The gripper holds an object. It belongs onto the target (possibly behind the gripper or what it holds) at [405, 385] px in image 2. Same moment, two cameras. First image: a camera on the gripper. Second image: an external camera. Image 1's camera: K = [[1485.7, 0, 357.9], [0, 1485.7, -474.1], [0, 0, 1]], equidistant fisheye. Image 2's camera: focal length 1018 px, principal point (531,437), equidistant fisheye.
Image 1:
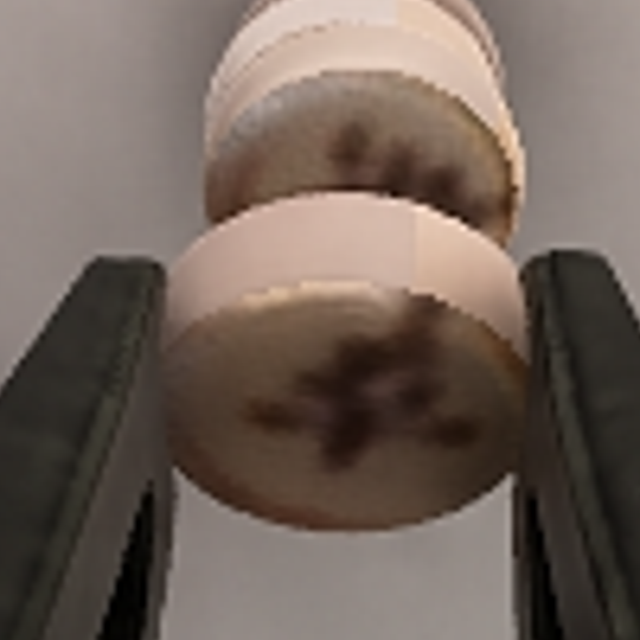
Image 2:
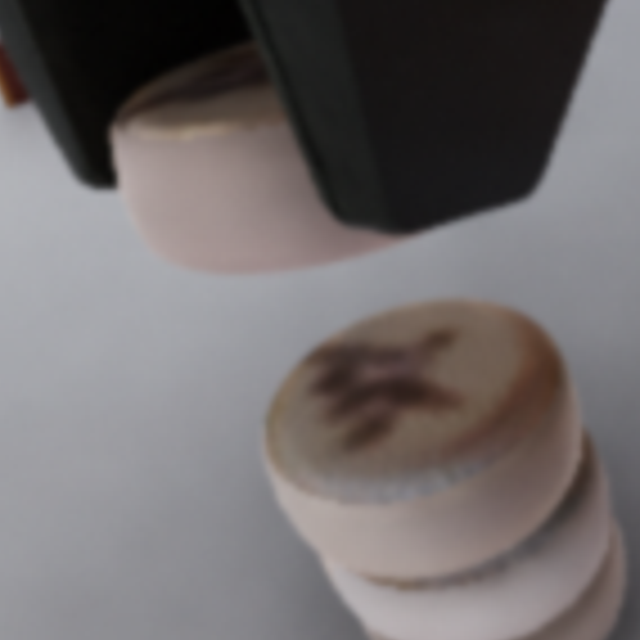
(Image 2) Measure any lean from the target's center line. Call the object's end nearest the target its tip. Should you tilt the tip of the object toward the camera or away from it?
away

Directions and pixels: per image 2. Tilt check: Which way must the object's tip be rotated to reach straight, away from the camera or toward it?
The tip must be rotated 6° away from the camera.

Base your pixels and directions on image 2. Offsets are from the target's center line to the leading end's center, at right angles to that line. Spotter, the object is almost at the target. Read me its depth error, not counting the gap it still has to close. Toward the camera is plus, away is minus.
+1.5 mm

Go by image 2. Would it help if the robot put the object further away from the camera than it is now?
Yes

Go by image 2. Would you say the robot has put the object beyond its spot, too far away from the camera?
No

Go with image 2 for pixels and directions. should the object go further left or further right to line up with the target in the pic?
further right

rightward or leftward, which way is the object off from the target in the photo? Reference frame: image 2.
leftward

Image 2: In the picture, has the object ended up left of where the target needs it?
Yes

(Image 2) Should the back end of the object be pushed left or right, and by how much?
Left, 6°
